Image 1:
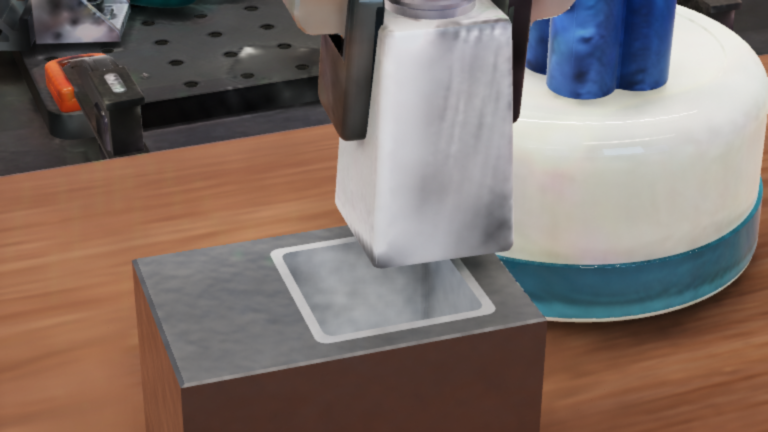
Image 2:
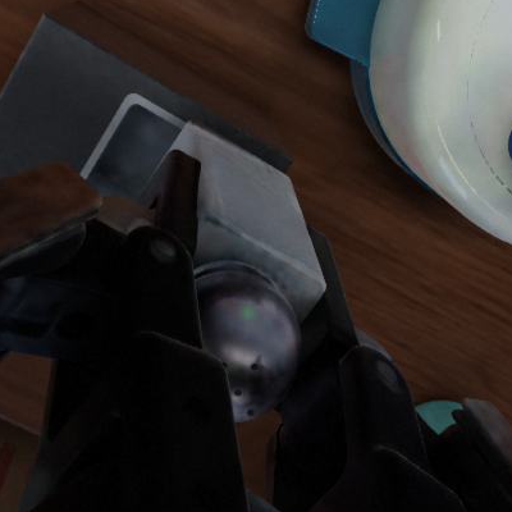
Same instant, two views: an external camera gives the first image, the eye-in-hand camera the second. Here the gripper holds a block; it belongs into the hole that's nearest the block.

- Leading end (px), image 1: (422, 228)
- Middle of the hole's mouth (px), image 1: (379, 280)
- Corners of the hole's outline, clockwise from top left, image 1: (279, 253), (428, 229), (485, 308), (325, 337)
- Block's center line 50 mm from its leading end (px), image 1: (428, 32)
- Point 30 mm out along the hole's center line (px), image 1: (380, 167)
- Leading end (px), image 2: (209, 195)
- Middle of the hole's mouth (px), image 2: (156, 185)
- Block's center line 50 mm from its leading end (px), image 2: (222, 289)
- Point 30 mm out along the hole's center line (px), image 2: (149, 230)
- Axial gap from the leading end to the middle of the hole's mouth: 7.4 mm
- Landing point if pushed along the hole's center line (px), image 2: (208, 185)
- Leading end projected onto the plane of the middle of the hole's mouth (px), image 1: (421, 254)
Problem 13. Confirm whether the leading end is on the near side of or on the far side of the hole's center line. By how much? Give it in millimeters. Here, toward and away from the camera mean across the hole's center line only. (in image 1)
Far side, 12.2 mm
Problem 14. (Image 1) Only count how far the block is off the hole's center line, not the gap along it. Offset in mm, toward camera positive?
-12.2 mm
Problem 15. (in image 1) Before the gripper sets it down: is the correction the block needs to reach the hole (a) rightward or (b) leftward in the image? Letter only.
b
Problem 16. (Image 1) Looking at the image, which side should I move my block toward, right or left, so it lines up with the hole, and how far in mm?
Left, 9.9 mm
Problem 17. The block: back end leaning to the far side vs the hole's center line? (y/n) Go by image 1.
Yes
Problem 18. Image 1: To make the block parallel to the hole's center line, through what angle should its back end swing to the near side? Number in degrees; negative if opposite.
1.5
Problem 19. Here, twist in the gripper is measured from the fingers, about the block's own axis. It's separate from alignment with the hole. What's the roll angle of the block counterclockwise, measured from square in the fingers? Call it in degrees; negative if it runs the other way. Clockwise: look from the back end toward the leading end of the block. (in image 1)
-0.6
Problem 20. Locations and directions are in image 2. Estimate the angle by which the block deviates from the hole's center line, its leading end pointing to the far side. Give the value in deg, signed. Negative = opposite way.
0.7
